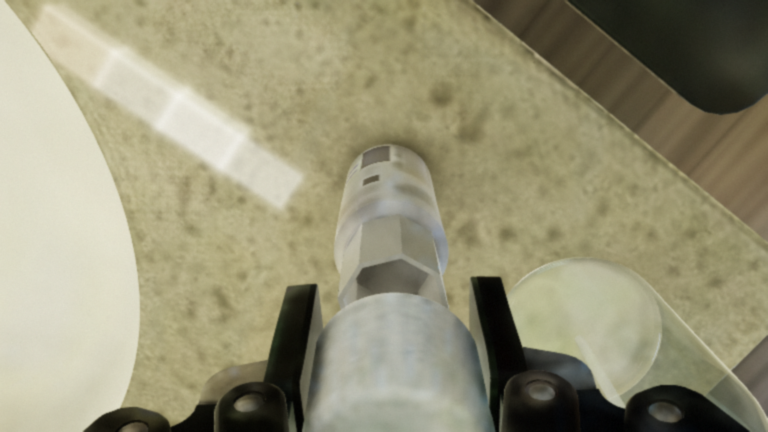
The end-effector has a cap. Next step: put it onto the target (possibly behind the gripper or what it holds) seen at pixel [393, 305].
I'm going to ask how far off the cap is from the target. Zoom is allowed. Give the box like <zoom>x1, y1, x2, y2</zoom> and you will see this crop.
<zoom>190, 92, 530, 432</zoom>
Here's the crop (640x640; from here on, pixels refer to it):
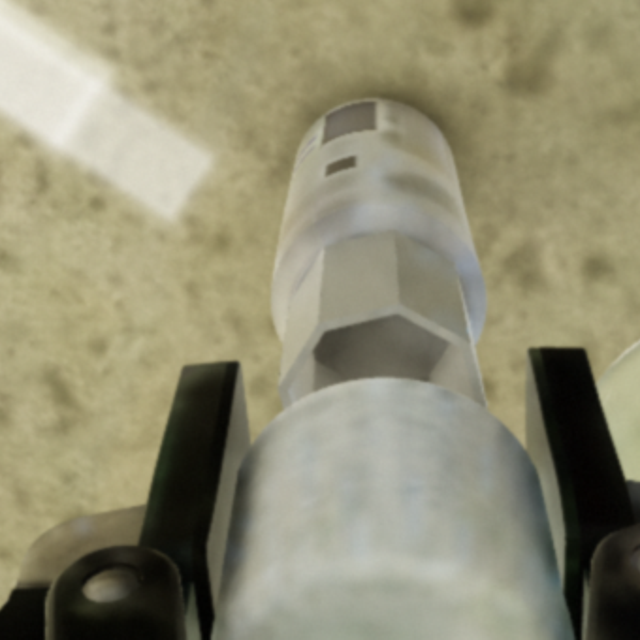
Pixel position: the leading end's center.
x=387, y=505
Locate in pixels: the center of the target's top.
x=383, y=401
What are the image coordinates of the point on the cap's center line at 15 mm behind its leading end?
x=387, y=582
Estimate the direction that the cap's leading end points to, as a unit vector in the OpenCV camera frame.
[0.02, -0.34, 0.94]
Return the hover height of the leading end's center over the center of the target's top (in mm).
35.0
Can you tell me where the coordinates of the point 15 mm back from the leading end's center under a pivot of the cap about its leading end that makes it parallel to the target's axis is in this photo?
x=390, y=579
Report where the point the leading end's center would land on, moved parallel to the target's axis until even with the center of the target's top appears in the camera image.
x=382, y=376
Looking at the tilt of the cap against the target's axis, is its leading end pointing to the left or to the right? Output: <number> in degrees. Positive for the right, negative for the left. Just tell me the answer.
1
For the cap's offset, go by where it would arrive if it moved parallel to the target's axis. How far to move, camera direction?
3.9 mm away from the camera.
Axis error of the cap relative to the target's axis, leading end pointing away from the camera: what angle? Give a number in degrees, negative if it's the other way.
-1
